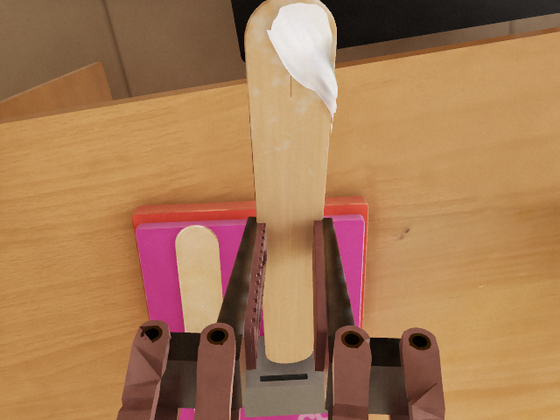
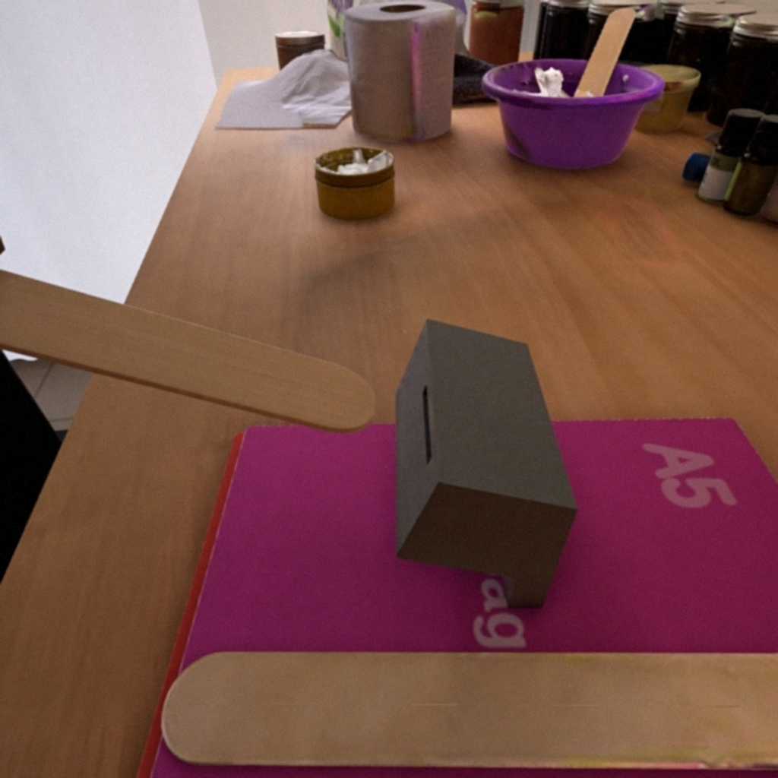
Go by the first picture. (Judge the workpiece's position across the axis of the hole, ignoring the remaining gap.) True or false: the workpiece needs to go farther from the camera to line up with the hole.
False
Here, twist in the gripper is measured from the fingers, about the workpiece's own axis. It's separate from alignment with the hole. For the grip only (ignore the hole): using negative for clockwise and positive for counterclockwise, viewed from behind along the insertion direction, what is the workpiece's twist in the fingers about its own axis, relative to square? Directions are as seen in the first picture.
8°
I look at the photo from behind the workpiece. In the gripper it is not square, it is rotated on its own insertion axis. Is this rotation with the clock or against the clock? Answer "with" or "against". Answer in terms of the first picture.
against
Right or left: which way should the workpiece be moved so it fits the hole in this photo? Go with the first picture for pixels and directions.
left
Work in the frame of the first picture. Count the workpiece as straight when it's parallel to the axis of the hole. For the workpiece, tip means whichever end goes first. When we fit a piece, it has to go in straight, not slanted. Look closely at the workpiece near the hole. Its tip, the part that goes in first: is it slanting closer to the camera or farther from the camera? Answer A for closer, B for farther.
B
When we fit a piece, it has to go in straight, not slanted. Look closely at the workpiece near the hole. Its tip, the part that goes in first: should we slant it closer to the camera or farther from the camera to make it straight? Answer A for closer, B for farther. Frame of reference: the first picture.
A
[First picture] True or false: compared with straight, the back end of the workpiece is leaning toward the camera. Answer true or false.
true
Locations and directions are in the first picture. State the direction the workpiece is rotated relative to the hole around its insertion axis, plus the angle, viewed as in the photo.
counterclockwise, 2°
